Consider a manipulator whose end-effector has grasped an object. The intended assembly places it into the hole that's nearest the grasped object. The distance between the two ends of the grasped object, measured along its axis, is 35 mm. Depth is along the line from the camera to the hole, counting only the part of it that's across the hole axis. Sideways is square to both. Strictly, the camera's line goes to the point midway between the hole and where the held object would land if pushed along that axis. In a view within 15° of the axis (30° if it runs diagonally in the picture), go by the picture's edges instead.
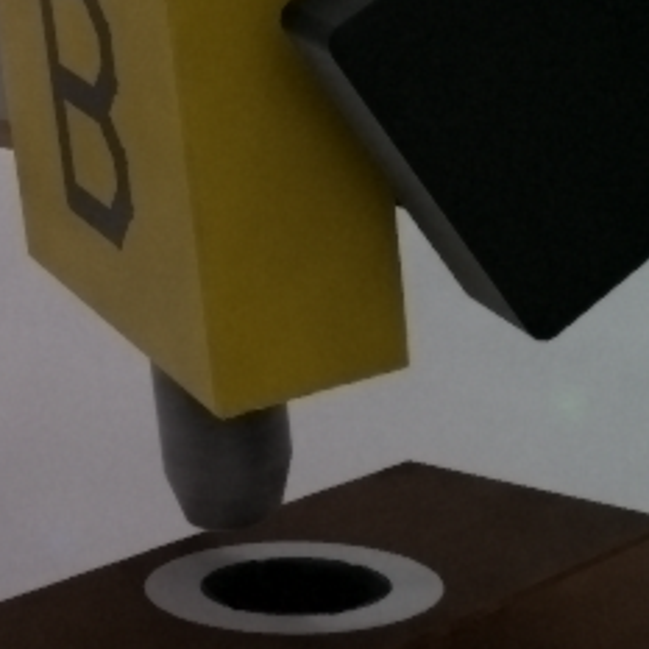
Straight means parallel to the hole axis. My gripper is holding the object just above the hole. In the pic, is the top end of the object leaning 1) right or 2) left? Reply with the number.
2
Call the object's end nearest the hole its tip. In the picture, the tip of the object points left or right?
right
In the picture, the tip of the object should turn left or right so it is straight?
left
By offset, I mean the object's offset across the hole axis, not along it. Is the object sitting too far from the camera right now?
Yes
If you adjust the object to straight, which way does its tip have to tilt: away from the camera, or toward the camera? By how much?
Toward the camera, 9 degrees
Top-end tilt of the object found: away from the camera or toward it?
The top end is tilted 9° toward the camera.
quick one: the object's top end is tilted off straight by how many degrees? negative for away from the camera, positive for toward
+9°
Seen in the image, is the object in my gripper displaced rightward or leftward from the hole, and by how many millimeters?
Leftward, 3.2 mm
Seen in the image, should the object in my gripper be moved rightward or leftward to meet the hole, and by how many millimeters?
Rightward, 3.2 mm
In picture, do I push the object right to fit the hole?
Yes
